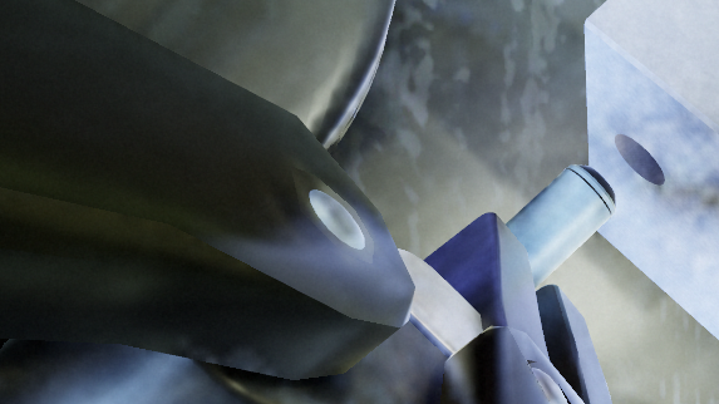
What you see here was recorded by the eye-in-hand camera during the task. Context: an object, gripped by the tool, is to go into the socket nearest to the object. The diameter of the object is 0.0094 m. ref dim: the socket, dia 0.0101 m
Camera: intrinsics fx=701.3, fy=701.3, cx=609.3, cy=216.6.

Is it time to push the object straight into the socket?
No. Tilt the object's rear end 2.9° towards the camera, pivoting on its leading end. Shift the object 2 mm down in the image and 4 mm away from the camera. Then slide it straight in.
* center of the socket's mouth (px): (639,160)
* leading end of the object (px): (602,179)
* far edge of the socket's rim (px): (631,167)
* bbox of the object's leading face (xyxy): [581, 157, 623, 202]
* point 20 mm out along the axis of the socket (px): (544,253)
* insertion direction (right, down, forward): [0.68, -0.68, 0.25]
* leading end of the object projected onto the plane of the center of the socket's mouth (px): (638,144)
